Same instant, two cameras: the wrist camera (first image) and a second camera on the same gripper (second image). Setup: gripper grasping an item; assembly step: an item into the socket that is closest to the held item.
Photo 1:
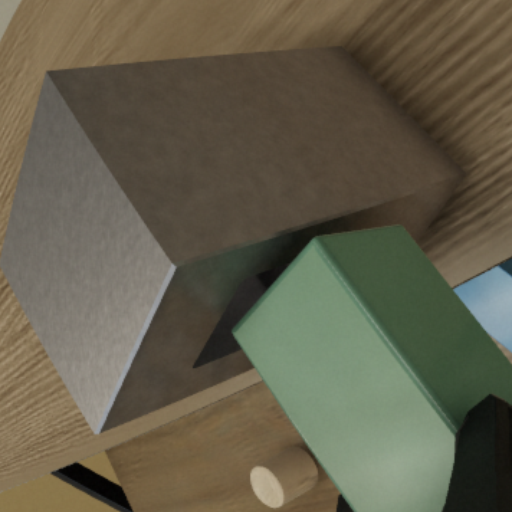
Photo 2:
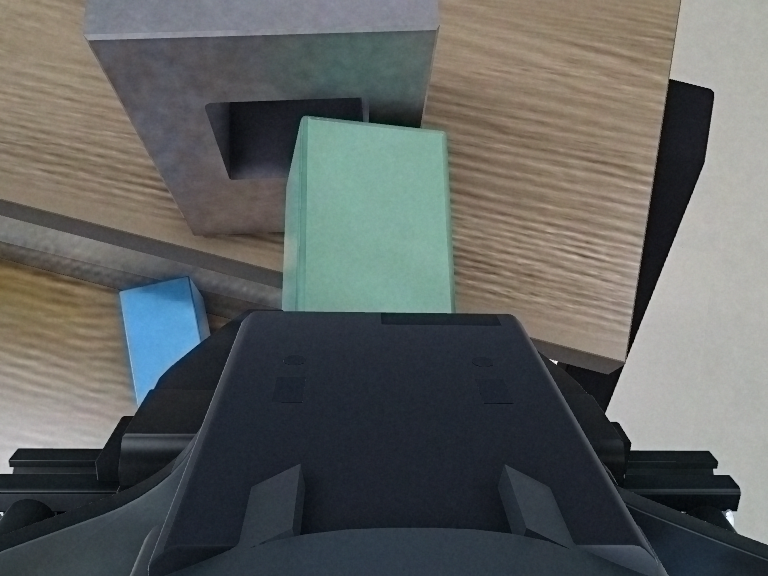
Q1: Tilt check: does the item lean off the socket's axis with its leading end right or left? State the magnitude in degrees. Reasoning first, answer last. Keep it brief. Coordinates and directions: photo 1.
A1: Leading end at (316, 275)
30 mm back along its center line: (403, 395)
If it were straight, that would be at (410, 389)
The difference has a component of 9.0 px left
At about 5.23 px/mm, that's 9.0 / 5.23 = 1.7 mm
Its back end leans asin(1.7 / 30) = 3° that way, so its leading end points right
So: Right, 3°
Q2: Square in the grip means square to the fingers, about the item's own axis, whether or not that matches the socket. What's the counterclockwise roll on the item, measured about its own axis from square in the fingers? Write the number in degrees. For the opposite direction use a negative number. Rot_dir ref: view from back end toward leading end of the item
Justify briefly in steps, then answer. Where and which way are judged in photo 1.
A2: Across its leading end, its midline runs from (275, 319) to (360, 227)
Square in the fingers, that would run from (284, 316) to (351, 229)
So it's rolled about 10° clockwise
So: -10
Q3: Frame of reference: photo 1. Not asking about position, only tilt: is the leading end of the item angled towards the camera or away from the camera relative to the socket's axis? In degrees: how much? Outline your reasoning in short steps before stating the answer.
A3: Leading end at (316, 275)
30 mm back along its center line: (403, 395)
If it were straight, that would be at (410, 389)
The difference has a component of 0.3 px away from the camera
At about 0.7 px/mm, that's 0.3 / 0.7 = 0.4 mm
Its back end leans asin(0.4 / 30) = 1° that way, so its leading end points towards the camera
So: Towards, 1°
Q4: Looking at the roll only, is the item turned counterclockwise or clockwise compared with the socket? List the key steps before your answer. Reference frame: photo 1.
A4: Across its leading end, its midline runs from (275, 319) to (360, 227)
Matched to the socket, that would run from (285, 316) to (351, 229)
So it's rolled about 11° clockwise
So: Clockwise
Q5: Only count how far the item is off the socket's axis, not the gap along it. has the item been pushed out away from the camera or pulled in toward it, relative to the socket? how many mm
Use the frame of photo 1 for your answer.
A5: pulled in toward the camera, 10.0 mm
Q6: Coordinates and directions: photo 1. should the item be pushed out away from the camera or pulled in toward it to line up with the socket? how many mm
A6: pushed out away from the camera, 10.0 mm
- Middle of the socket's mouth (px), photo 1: (273, 305)
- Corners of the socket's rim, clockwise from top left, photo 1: (243, 278), (356, 239), (296, 326), (190, 370)
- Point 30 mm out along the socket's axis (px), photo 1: (359, 414)
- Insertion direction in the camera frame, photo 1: [-0.61, -0.67, 0.43]
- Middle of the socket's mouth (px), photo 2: (293, 142)
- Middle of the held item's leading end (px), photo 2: (361, 158)
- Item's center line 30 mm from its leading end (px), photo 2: (362, 286)
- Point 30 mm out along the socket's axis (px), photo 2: (297, 271)
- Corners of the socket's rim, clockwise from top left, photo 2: (202, 103), (369, 97), (366, 174), (229, 179)
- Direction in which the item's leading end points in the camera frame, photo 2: [-0.02, -0.94, 0.35]
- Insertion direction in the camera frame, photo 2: [-0.07, -0.95, 0.31]
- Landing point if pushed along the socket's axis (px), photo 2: (360, 142)
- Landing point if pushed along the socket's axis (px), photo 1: (304, 261)
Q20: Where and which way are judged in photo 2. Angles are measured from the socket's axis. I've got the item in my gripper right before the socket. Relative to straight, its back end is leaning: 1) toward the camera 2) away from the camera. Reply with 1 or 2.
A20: 1
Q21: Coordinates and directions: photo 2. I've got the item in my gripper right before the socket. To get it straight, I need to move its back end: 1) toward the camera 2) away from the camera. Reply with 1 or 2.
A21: 2
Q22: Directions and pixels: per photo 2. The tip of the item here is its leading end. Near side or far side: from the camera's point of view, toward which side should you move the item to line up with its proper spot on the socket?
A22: Near side
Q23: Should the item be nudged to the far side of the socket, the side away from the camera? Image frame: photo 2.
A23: No
